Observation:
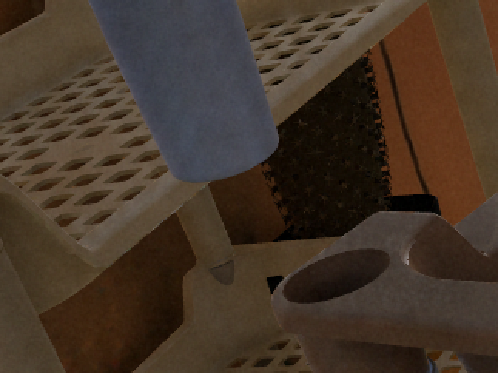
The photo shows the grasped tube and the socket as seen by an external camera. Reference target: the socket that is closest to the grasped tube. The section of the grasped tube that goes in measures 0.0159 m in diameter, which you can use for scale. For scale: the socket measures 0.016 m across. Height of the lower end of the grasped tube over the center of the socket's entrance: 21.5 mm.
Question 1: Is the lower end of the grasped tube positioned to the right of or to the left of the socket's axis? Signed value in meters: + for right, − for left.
-0.0083

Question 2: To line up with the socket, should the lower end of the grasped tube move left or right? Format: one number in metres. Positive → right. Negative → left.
0.0083

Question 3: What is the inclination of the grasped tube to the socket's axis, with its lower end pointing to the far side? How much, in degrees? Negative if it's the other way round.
5

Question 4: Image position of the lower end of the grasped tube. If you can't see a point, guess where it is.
[226, 157]

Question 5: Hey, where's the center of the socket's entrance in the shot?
[336, 275]

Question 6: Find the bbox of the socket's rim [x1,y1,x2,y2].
[282, 249, 390, 303]

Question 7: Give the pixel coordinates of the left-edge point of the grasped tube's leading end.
[171, 175]

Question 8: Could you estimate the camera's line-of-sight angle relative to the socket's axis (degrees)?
69°
